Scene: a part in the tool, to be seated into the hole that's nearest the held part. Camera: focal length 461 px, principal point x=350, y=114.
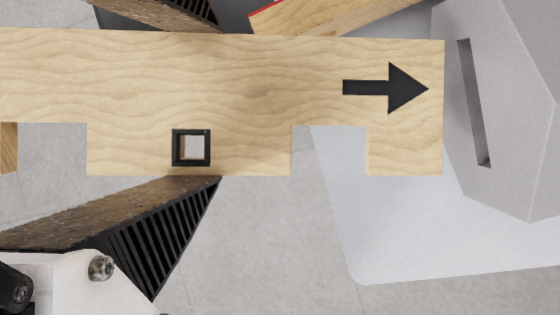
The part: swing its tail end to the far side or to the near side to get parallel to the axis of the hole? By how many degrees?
Near side, 6°
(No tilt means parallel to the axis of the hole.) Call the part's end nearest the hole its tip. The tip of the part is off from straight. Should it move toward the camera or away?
away
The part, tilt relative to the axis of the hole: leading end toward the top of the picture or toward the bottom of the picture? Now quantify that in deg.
Down, 12°
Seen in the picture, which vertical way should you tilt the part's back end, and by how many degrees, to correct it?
Down, 12°
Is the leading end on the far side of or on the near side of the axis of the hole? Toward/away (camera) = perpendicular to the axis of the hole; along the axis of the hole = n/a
Near side
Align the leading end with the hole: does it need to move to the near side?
No
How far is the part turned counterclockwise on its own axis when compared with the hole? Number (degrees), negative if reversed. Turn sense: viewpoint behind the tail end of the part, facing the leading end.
+1
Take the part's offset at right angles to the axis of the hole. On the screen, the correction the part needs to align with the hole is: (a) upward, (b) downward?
(b) downward
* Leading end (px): x=439, y=108
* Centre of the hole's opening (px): x=473, y=103
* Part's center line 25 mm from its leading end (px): x=394, y=107
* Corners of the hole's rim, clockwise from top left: x=456, y=40, x=469, y=36, x=491, y=168, x=477, y=164
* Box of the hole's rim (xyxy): [456, 36, 491, 168]
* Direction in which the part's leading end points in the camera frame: [1.00, 0.01, 0.10]
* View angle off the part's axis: 73°
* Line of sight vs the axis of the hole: 63°
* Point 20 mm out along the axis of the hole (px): x=441, y=110
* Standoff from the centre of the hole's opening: 22.6 mm
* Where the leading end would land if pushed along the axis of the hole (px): x=477, y=100
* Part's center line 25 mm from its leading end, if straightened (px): x=396, y=116
